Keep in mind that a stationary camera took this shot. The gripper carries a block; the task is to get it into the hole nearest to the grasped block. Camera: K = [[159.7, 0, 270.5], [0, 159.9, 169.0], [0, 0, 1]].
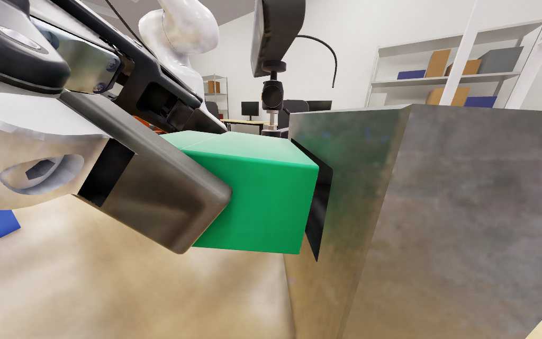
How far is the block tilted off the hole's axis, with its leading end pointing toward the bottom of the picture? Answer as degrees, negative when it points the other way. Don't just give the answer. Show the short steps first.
Leading end at [291, 178]
30 mm back along its center line: [229, 171]
If it were straight, that would be at [229, 177]
The difference has a component of 5.7 px toward the top of the picture
At about 2.11 px/mm, that's 5.7 / 2.11 = 2.7 mm
Its rear end leans asin(2.7 / 30) = 5° that way, so its leading end points toward the bottom of the picture
Final answer: 5

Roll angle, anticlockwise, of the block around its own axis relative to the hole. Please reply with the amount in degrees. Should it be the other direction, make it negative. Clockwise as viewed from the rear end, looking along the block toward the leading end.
1

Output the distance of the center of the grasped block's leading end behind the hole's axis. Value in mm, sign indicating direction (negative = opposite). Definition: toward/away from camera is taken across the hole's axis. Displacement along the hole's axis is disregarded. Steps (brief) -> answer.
Leading end at [291, 178], hole at [299, 180]
Gap along the axis ≈ 4.2 mm
Pushed straight in, it lands at [300, 178]
Its miss has a component of 0.1 px toward the viewer
Scale that way ≈ 0.51 px/mm
Offset = 0.1 / 0.51 = 0.2 mm
Final answer: -0.2

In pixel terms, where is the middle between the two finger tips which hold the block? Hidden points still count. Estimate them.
[236, 182]

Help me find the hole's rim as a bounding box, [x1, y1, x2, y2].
[287, 137, 333, 263]

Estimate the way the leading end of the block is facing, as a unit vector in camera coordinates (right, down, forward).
[0.99, 0.11, 0.08]

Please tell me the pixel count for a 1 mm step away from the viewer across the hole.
0.5

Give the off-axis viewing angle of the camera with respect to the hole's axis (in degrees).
76°

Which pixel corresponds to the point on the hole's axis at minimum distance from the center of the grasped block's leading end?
[291, 180]

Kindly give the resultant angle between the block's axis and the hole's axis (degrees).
5°
